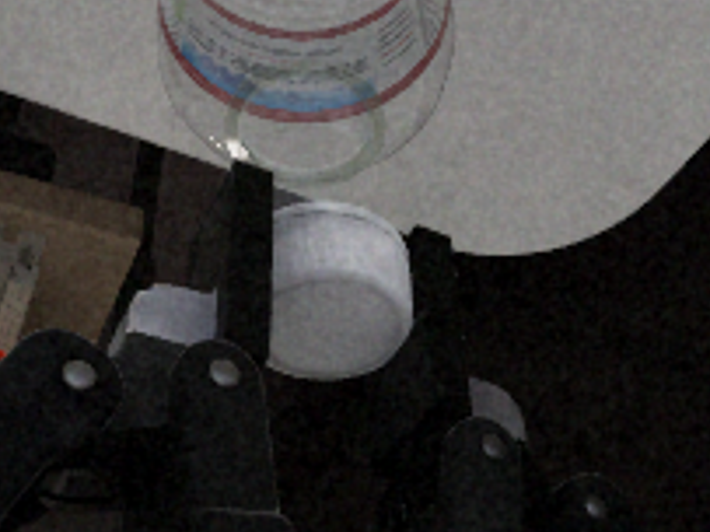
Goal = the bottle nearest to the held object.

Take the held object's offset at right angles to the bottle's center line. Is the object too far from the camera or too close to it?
Too far from the camera, by 7 mm.
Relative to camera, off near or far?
Far
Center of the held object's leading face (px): (322, 262)
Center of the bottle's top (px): (305, 130)
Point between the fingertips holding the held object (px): (318, 240)
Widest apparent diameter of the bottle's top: 162 px
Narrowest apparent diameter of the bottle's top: 126 px
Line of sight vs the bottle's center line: 39°
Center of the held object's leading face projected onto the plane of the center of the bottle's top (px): (319, 160)
